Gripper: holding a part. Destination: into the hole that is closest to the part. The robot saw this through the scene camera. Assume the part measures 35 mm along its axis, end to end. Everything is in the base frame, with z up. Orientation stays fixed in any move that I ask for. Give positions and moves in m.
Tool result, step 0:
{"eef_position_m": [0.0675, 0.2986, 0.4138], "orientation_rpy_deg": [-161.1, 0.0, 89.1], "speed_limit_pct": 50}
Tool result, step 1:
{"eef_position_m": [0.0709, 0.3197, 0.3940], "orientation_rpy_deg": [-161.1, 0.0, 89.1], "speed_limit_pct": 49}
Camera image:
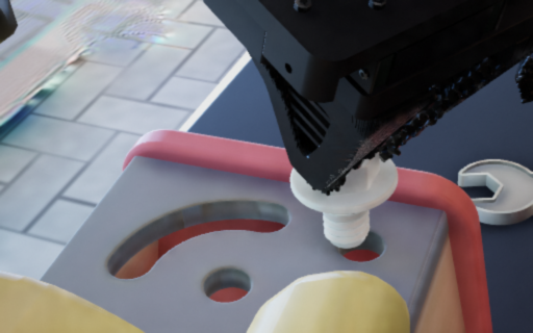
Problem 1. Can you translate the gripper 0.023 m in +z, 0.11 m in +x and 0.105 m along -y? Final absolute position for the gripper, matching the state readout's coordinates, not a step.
[0.1809, 0.2147, 0.4170]
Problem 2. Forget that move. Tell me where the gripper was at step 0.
[0.0675, 0.2986, 0.4138]
